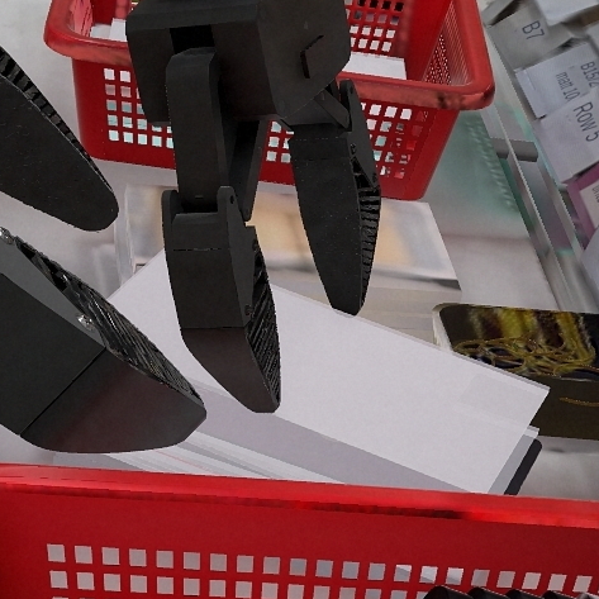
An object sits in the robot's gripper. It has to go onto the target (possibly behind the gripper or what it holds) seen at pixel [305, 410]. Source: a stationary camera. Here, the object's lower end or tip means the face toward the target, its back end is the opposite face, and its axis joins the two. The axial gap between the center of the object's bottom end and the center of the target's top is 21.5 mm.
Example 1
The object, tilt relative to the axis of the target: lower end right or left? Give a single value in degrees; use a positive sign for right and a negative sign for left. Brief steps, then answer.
Lower end at x=313, y=364
10 mm back along its center line: x=317, y=343
If it were straight, that would be at x=317, y=342
The difference has a component of 0.8 px right
At about 2.51 px/mm, that's 0.8 / 2.51 = 0.3 mm
Its back end leans asin(0.3 / 10) = 2° that way, so its lower end points left
So: -2
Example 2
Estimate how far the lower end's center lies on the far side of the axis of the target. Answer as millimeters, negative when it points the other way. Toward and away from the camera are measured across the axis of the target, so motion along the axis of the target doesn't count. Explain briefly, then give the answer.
Lower end at x=313, y=364, target at x=305, y=410
Gap along the axis ≈ 21.5 mm
Pushed straight on, it lands at x=305, y=409
Its miss has a component of 1.2 px away from the camera
Scale that way ≈ 1.31 px/mm
Offset = 1.2 / 1.31 = 0.9 mm
So: 0.9
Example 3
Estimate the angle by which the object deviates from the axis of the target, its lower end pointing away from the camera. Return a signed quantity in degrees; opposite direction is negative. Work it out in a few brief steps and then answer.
If it were straight, the object would be seen about 59° from end-on
It's seen about 58° from end-on
Its back end leans 59 - 58 = 1° towards the camera, so its lower end points away from the camera
So: 1
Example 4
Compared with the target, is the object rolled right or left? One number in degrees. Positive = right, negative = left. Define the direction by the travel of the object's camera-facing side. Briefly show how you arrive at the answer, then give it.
Across its lower end, its midline runs from x=120, y=290 to x=518, y=442
Matched to the target, that would run from x=118, y=292 to x=519, y=440
So it's rolled about 1° left
So: -1
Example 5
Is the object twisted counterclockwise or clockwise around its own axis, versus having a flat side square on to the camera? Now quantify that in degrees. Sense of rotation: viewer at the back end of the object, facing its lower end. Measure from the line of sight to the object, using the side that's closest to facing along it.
clockwise, 16°
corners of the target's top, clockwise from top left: x=63, y=391, x=156, y=300, x=540, y=428, x=480, y=537
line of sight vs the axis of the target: 58°
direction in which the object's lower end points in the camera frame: [-0.17, 0.86, 0.48]
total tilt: 2°
